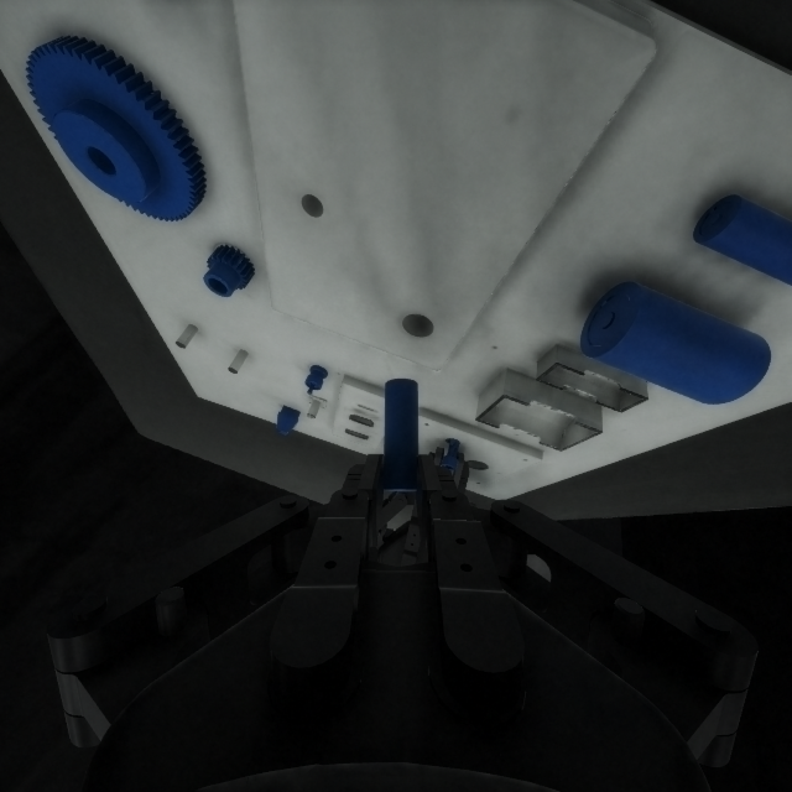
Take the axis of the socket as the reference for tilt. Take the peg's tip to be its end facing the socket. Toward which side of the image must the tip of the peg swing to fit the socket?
Right
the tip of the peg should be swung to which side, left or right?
right
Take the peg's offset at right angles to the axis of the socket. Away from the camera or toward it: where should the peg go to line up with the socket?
Toward it
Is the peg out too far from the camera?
Yes
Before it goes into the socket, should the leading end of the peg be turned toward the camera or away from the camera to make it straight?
away
